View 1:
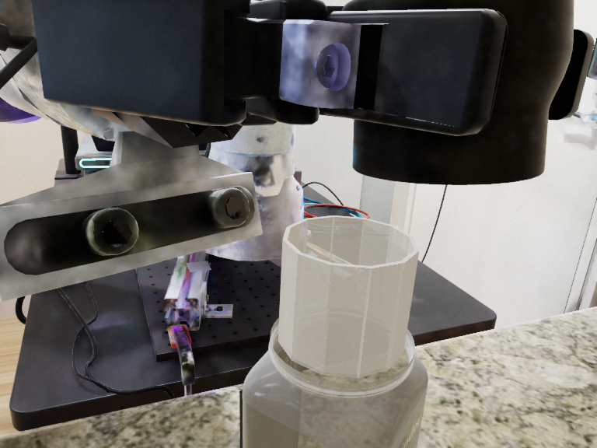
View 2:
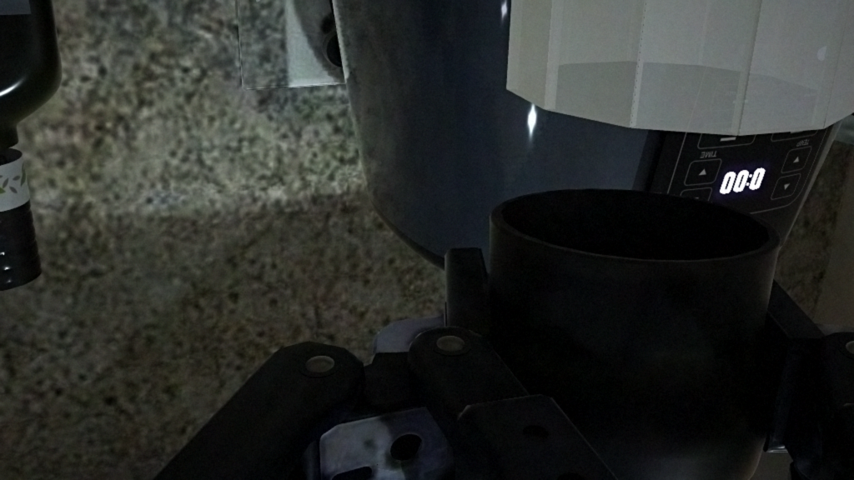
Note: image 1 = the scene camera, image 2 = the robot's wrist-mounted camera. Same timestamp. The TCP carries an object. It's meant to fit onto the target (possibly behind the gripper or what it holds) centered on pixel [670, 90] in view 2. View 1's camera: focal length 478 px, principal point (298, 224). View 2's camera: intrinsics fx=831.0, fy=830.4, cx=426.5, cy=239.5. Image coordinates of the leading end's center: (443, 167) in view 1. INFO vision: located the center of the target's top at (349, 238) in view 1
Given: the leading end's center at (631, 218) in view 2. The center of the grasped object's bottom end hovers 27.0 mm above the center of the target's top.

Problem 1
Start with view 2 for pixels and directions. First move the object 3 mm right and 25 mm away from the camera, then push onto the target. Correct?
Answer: No. That move goes the wrong way. Tilt the object's back end 5.5 degrees away from the camera, pivoting on its leading end. Move the object 3 mm right and 25 mm towards the camera. Then slide it straight on.
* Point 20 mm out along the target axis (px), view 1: (356, 175)
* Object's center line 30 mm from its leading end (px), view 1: (452, 43)
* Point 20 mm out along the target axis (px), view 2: (650, 237)
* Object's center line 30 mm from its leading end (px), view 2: (615, 382)
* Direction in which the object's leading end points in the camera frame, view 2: [0.02, -0.96, -0.29]
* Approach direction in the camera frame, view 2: [0.02, -0.92, -0.39]
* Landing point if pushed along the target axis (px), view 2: (651, 54)
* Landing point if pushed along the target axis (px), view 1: (427, 263)
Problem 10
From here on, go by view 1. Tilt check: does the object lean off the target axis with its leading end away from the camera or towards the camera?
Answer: Towards
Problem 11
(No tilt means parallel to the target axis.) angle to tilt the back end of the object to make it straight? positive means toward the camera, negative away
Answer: +3.3°
